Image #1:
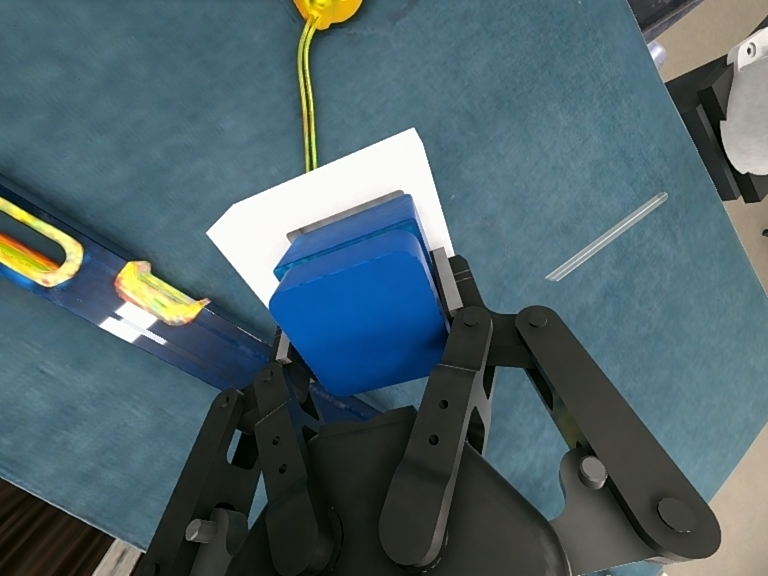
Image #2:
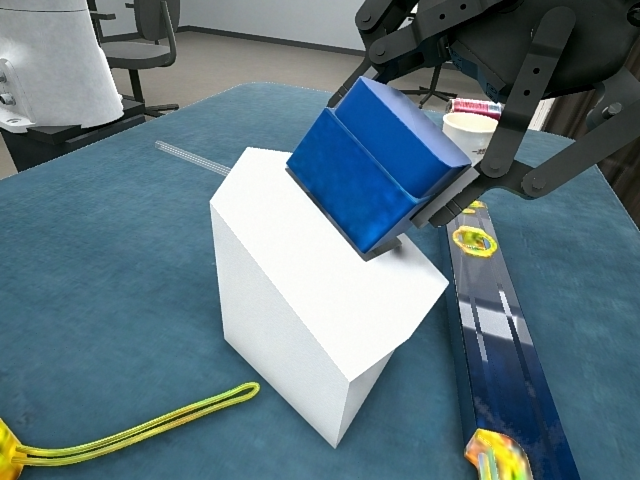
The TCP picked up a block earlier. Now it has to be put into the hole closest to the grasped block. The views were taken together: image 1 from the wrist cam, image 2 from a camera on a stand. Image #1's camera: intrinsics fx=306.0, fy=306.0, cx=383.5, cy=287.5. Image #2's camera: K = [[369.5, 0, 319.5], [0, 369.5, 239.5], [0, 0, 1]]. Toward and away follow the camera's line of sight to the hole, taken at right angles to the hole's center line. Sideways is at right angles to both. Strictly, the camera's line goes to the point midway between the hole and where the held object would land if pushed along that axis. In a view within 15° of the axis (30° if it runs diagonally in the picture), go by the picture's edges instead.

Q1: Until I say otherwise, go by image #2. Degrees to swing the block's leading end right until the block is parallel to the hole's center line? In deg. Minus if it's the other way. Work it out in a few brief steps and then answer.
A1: Leading end at [351, 199]
50 mm back along its center line: [414, 129]
If it were straight, that would be at [416, 129]
The difference has a component of 1.3 px left
At about 2.01 px/mm, that's 1.3 / 2.01 = 0.6 mm
Its tail end leans asin(0.6 / 50) = 1° that way, so its leading end points right
Final answer: -1
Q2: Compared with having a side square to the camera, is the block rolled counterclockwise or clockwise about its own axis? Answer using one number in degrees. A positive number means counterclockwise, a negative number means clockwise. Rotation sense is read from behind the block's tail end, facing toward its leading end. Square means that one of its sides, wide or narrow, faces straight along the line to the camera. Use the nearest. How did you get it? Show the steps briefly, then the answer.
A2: Across its leading end, its midline runs from [317, 160] to [388, 241]
Square to the camera, that would run from [310, 162] to [392, 236]
So it's rolled about 15° clockwise
Final answer: -15
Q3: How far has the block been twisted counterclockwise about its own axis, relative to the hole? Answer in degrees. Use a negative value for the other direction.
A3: 1
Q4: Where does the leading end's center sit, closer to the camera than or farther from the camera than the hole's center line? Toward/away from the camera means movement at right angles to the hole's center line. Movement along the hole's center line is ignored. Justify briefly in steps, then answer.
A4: Image #2: leading end at [351, 199], hole at [349, 209]
Image #1: leading end at [374, 269], hole at [366, 263]
Let g be the gap along the axis, d the offset away from image #2's camera, and s the offset to the right in image #2
s ≈ -2.9 mm
In image #2 it looks 5.1 mm out along the axis: 0.94 g + 0.33 d = 5.1
In image #1 it looks 4.4 mm across the axis (right is positive): 0.65 d - 0.76 s = 4.4
Solving: g = 4.2 mm, d = 3.4 mm
Final answer: Farther
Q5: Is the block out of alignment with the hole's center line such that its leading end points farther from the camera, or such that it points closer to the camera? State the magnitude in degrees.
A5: Farther, 6°
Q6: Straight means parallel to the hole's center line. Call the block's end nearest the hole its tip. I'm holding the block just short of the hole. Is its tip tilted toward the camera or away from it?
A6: Away from the camera.
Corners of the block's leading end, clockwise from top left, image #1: [293, 237], [410, 192], [447, 297], [346, 327]
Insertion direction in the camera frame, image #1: [-0.02, -0.60, 0.80]
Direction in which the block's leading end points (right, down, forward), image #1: [0.03, -0.53, 0.85]
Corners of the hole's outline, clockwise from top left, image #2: [283, 168], [337, 171], [403, 243], [365, 262]
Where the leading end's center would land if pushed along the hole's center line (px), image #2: [346, 204]
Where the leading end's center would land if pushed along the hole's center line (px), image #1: [374, 264]
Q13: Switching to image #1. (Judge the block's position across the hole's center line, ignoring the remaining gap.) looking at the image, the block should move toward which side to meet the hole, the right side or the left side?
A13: the left side
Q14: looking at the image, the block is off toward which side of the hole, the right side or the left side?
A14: the right side
